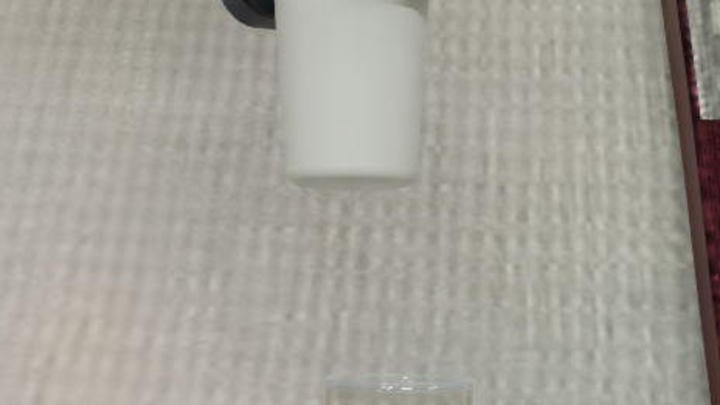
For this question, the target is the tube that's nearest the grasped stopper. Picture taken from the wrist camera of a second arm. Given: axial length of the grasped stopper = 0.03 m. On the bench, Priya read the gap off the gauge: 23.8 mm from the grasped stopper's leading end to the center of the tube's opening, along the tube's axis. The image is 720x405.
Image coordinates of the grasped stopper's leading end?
[351, 185]
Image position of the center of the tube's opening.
[399, 378]
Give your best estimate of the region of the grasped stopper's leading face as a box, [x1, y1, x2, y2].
[285, 176, 417, 192]
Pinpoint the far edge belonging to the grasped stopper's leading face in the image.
[352, 192]
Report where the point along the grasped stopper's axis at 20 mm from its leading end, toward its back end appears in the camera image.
[351, 8]
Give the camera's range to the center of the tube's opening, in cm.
14.3 cm
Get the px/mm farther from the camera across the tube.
0.5
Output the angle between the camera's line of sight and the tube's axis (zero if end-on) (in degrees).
86°
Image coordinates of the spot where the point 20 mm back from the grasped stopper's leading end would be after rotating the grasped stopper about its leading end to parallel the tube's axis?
[352, 8]
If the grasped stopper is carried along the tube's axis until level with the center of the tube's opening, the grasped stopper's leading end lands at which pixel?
[350, 378]
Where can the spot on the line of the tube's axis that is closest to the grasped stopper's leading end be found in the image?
[402, 188]
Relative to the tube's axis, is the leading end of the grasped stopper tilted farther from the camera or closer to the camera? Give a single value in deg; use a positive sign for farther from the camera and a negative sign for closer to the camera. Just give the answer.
0
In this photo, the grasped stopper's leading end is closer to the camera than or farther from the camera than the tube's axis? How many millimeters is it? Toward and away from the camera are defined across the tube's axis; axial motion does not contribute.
Hard to tell from this view: somewhere between 9.0 mm closer and 3.0 mm farther. I'd look again from closer, or from another side.
